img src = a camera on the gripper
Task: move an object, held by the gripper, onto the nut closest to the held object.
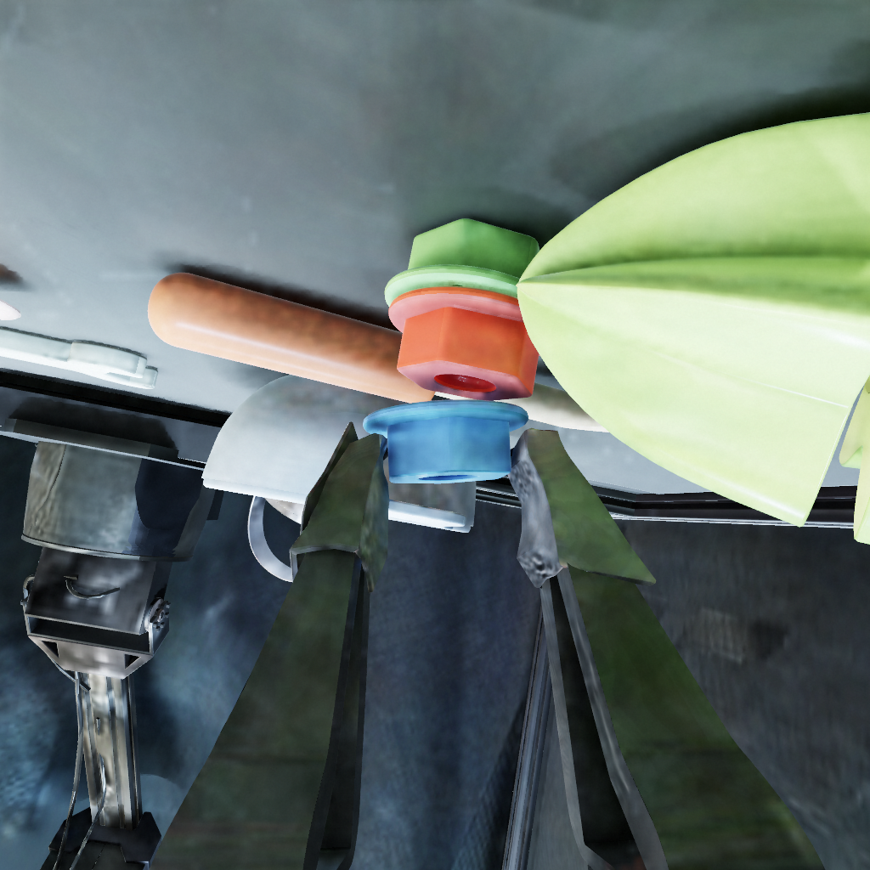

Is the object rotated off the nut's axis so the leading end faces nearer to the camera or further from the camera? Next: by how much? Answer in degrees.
1 deg further

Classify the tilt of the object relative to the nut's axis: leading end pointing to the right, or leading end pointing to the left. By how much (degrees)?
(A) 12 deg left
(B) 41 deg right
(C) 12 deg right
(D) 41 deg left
A

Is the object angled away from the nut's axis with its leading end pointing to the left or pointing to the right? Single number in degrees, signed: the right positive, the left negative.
-12

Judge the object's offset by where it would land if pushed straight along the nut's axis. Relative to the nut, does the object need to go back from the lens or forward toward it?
Forward toward the lens, 9 mm.
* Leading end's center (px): x=445, y=416
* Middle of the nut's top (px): x=465, y=384
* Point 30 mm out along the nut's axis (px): x=439, y=537
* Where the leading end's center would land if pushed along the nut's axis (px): x=449, y=392
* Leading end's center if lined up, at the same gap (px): x=460, y=410
